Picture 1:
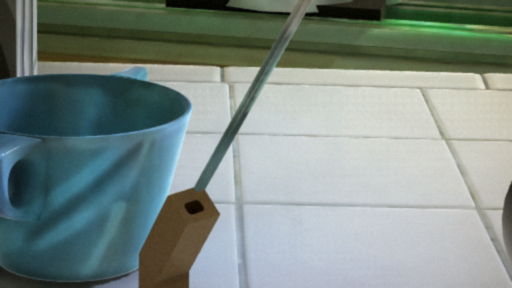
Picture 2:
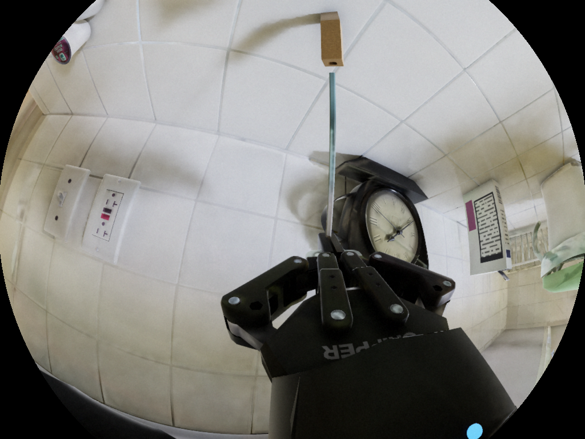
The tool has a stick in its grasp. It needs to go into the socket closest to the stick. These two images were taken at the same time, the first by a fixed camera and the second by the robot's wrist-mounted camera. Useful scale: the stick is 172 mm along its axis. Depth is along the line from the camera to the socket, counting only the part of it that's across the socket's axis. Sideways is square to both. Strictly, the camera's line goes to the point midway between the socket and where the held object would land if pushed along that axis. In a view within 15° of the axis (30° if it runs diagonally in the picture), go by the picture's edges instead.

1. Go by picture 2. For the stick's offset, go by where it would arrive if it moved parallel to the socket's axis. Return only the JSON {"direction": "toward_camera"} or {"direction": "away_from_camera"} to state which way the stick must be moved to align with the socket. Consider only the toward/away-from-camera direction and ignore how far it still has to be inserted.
{"direction": "away_from_camera"}
